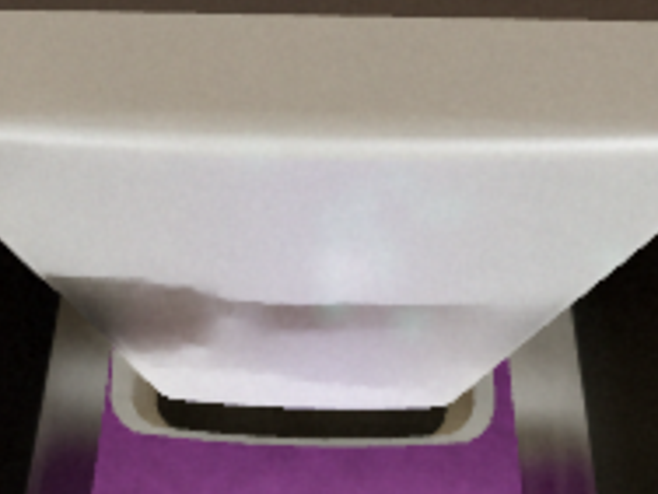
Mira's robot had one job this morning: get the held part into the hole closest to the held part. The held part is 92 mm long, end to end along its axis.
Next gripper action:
Tilt the held part's rear end 3.1° down in the image, pivoting on its leading end. Then slide it straight in.
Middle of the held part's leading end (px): [306, 370]
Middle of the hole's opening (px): [301, 377]
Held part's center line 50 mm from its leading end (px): [309, 279]
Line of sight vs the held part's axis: 6.7°
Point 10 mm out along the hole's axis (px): [302, 371]
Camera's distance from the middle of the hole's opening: 13.6 cm
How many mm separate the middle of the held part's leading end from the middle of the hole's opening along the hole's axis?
Unclear when looking along the axis: probably 3 to 17 mm. A look from the side would settle it.
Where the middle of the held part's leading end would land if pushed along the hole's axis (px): [306, 374]
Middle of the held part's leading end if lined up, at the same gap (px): [302, 374]
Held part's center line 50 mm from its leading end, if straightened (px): [311, 321]
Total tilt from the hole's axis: 3.1°
